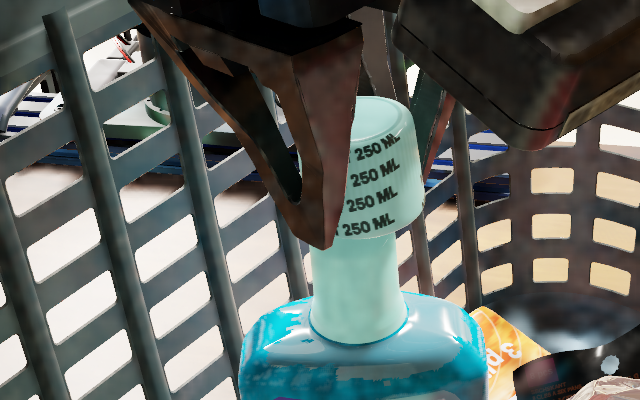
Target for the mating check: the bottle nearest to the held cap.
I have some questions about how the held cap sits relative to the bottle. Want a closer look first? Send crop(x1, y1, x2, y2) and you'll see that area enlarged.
crop(280, 100, 500, 320)
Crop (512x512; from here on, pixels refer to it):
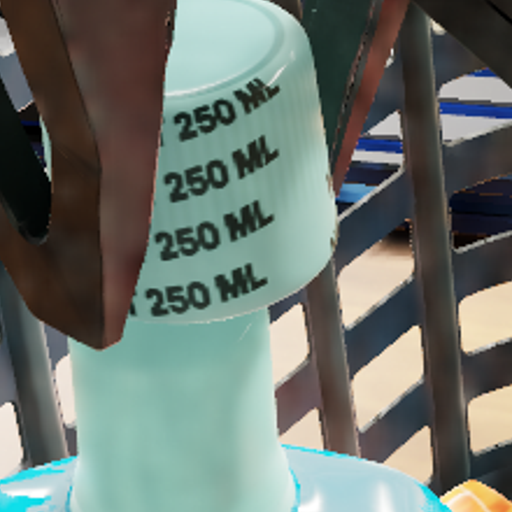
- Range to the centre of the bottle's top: 32.8 cm
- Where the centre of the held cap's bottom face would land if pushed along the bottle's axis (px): (203, 293)
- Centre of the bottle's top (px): (166, 304)
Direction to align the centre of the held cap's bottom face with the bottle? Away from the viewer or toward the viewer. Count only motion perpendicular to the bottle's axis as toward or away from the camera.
Toward
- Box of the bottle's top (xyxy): [67, 248, 266, 363]
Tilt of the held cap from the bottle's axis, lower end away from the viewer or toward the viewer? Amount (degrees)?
Toward, 2°
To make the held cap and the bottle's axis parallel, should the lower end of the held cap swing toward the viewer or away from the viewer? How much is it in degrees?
Away, 2°
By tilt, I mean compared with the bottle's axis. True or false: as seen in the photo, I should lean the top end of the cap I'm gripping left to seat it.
False
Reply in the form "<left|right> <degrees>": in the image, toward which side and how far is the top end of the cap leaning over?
left 3
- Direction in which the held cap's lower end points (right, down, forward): [0.14, 0.85, 0.51]
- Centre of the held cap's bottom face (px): (200, 254)
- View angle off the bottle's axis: 55°
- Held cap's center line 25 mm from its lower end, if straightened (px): (186, 73)
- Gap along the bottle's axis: 5.6 mm
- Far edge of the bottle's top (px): (162, 249)
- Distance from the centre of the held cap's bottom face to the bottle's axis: 4.8 mm
